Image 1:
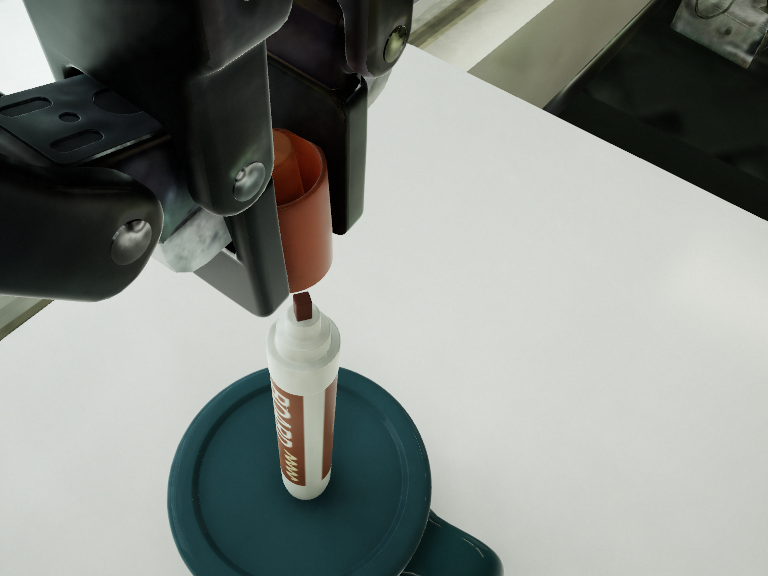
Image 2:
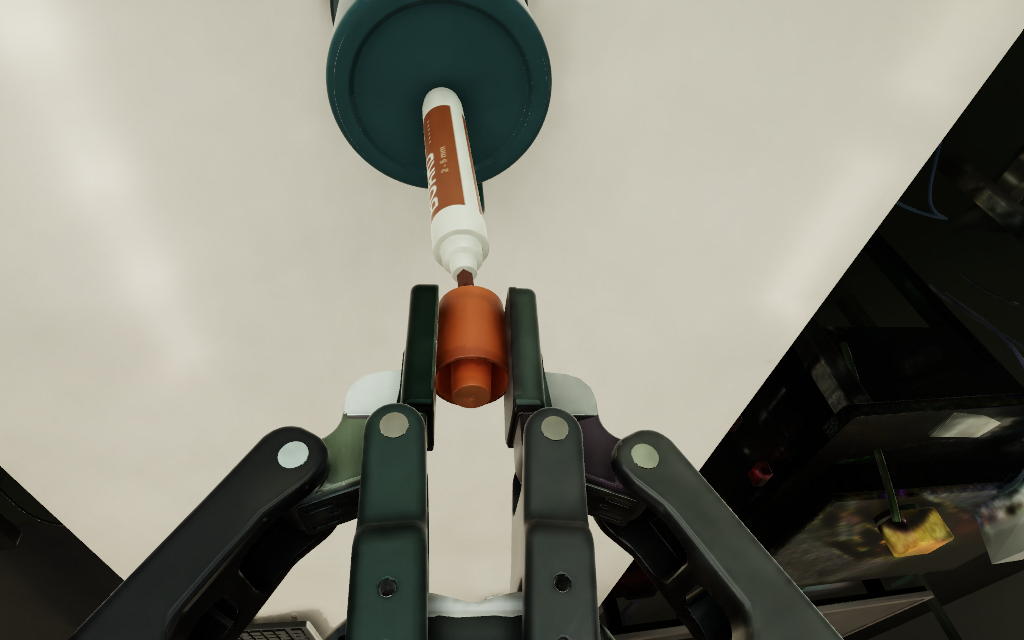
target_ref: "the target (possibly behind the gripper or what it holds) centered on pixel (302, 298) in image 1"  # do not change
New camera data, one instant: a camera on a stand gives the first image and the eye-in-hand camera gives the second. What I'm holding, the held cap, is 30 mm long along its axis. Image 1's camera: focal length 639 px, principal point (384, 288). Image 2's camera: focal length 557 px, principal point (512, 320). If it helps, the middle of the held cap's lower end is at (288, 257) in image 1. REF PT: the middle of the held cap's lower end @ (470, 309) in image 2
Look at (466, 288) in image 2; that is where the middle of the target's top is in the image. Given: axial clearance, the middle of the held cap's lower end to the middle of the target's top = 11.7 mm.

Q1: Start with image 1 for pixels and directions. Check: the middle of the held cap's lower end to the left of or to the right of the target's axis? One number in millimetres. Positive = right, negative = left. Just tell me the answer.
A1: -2.6
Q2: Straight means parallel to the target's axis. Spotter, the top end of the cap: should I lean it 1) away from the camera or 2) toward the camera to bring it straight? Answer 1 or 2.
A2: 1
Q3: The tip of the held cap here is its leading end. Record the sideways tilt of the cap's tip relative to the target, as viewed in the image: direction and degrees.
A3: Right, 6°
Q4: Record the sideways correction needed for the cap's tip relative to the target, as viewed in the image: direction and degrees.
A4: Left, 6°
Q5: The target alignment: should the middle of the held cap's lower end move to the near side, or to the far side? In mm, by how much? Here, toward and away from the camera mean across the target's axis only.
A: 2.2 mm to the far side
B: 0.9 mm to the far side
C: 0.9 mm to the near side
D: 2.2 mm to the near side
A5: D
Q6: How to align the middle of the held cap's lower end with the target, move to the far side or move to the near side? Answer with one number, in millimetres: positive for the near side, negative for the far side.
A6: 2.2
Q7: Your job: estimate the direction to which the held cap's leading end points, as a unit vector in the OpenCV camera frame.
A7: [0.01, 0.55, 0.84]
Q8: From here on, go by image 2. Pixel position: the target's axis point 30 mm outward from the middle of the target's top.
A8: (477, 369)
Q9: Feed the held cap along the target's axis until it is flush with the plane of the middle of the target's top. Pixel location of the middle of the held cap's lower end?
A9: (466, 280)
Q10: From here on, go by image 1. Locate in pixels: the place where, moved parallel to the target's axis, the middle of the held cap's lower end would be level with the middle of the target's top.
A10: (290, 290)
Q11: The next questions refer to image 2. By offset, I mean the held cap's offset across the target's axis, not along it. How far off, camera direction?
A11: 3.4 mm too close to the camera.
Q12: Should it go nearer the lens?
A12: No
